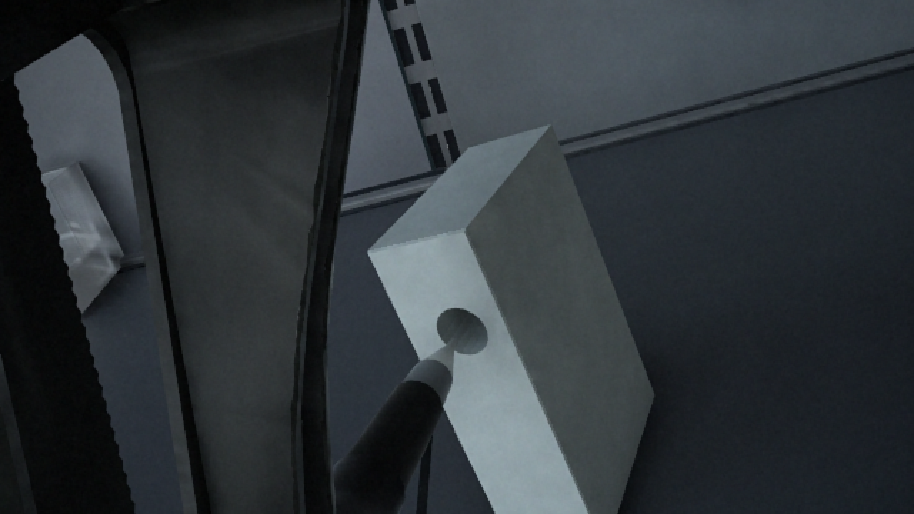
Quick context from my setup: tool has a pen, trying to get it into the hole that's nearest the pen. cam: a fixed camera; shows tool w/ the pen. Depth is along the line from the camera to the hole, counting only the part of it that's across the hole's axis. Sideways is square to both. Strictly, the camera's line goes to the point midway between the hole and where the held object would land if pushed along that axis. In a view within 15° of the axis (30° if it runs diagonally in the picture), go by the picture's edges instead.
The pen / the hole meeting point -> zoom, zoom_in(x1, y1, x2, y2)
zoom_in(340, 240, 550, 450)
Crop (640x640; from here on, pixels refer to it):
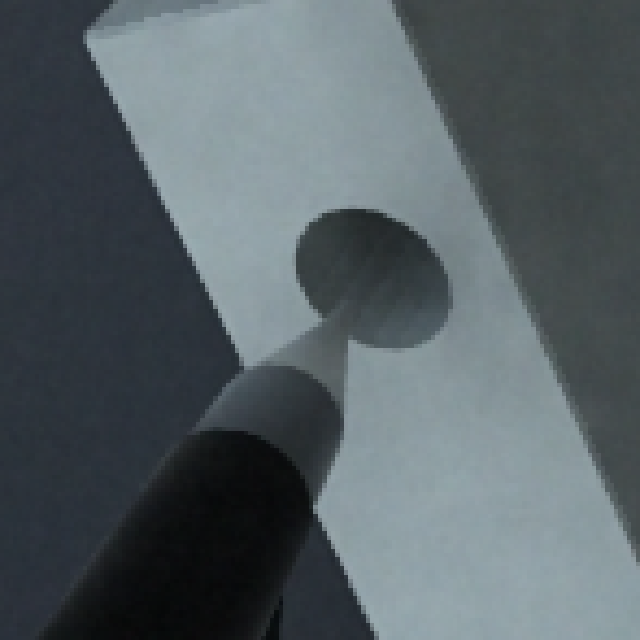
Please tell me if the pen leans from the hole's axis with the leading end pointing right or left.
Left
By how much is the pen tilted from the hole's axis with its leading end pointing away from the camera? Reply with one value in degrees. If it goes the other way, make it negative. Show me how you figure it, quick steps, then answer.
If it were straight, the pen would be seen about 43° from end-on
It's seen about 28° from end-on
Its back end leans 43 - 28 = 15° towards the camera, so its leading end points away from the camera
Final answer: 15
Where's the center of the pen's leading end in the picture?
(348,307)
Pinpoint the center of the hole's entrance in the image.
(372,279)
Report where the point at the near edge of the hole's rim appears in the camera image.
(409,226)
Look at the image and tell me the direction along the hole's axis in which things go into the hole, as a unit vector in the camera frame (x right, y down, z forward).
[0.38, -0.48, 0.79]
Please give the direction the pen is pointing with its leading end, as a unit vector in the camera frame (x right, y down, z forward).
[0.23, -0.31, 0.92]
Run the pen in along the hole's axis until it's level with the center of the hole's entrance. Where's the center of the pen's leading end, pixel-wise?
(366,281)
